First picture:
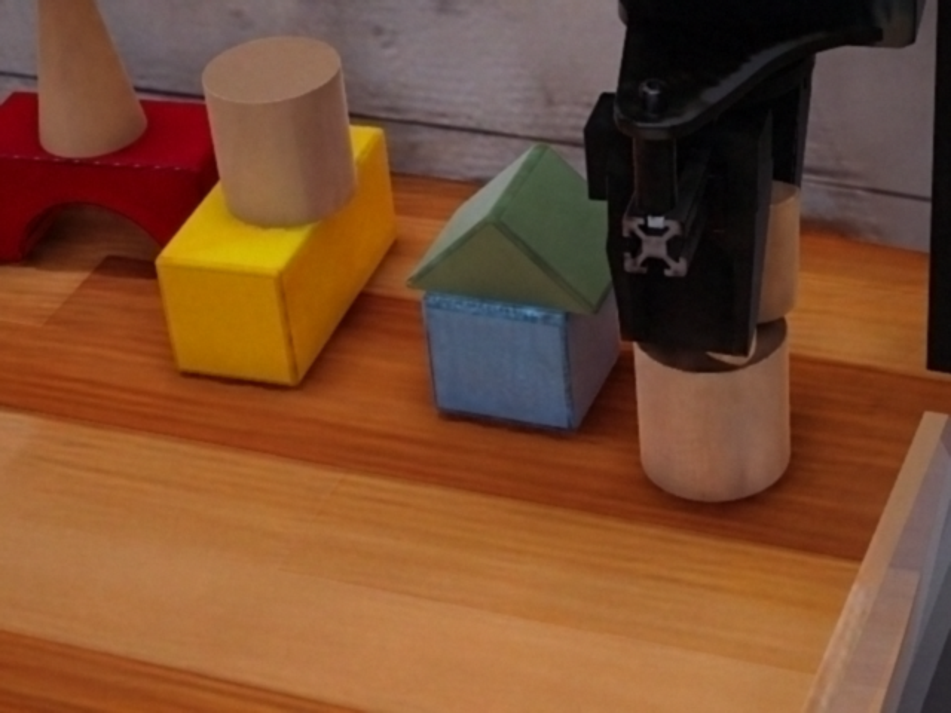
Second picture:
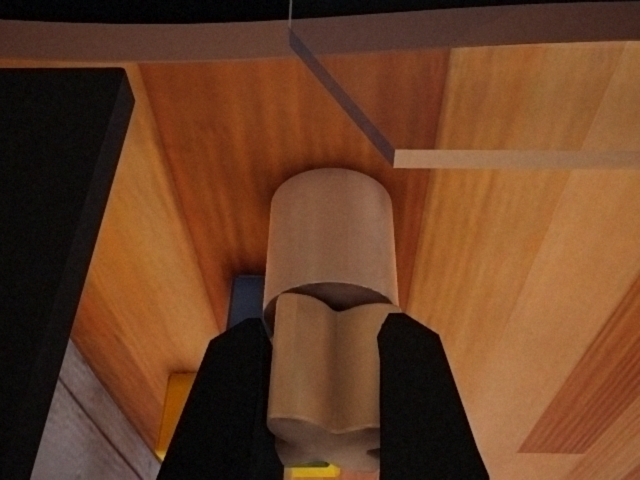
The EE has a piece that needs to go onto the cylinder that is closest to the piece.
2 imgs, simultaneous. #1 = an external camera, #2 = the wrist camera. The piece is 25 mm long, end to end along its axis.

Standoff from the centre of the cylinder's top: 2.5 mm
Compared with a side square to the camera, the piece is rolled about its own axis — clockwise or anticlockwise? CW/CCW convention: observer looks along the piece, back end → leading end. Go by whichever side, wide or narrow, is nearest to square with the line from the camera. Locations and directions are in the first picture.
Clockwise
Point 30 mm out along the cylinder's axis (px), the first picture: (704, 189)
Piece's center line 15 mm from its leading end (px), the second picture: (328, 396)
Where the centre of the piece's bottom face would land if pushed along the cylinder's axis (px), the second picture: (330, 317)
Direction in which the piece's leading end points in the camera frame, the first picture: [0.07, 0.82, 0.57]
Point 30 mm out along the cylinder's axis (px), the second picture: (329, 463)
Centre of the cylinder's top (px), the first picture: (710, 327)
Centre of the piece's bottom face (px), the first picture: (713, 317)
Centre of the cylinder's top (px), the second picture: (330, 319)
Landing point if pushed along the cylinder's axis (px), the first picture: (713, 328)
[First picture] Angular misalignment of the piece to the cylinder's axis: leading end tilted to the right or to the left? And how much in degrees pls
1 degree left
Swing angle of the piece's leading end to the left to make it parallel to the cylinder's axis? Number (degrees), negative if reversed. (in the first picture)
-1
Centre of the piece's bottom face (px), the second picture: (330, 328)
